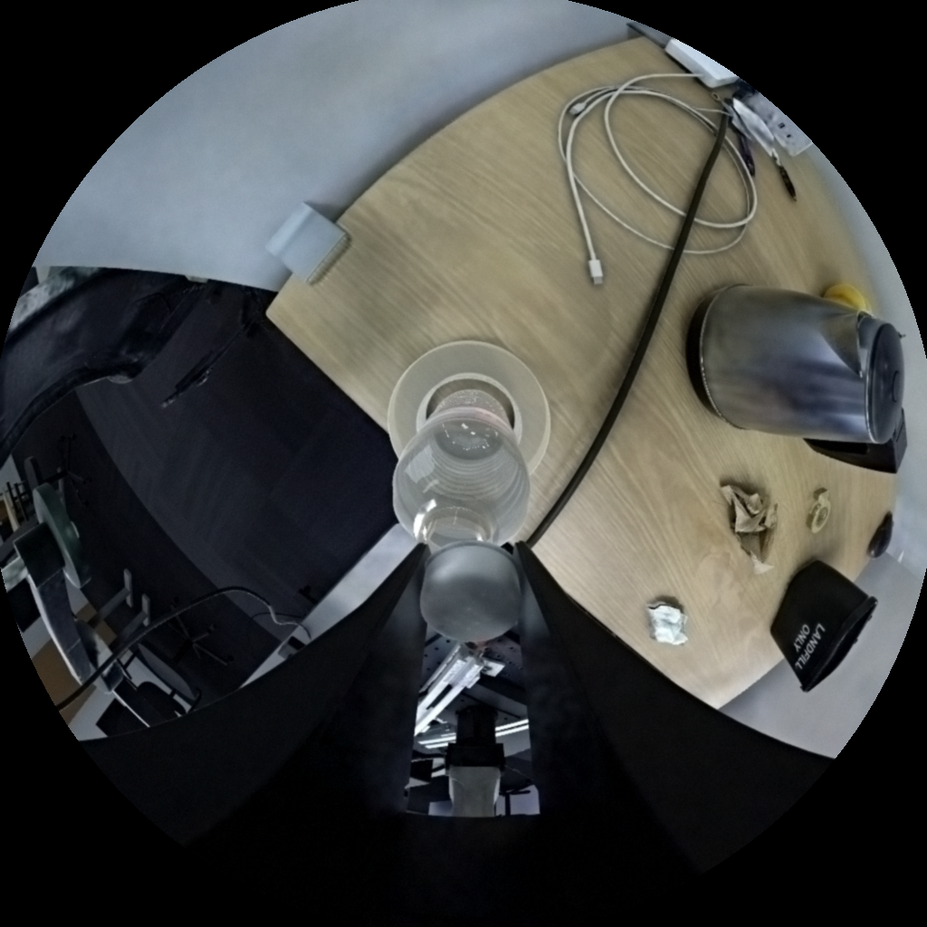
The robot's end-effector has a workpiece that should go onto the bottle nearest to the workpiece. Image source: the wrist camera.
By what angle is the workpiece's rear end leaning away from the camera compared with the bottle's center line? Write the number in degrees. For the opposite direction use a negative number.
-1

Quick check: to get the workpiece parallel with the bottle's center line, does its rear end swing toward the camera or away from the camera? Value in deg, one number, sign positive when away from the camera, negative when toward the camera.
1

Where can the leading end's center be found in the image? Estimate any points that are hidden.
(471, 581)

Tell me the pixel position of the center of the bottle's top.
(453, 551)

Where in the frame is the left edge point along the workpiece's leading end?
(421, 577)

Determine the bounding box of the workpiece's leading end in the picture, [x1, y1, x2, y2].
[421, 539, 521, 616]

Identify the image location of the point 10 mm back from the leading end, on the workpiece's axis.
(470, 605)

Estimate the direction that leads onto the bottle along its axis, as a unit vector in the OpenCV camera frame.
[0.05, -0.33, 0.94]

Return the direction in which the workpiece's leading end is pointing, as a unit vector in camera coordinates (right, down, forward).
[0.04, -0.31, 0.95]

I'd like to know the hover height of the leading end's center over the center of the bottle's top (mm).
14.8 mm

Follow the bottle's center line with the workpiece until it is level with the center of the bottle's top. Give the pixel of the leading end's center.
(472, 552)
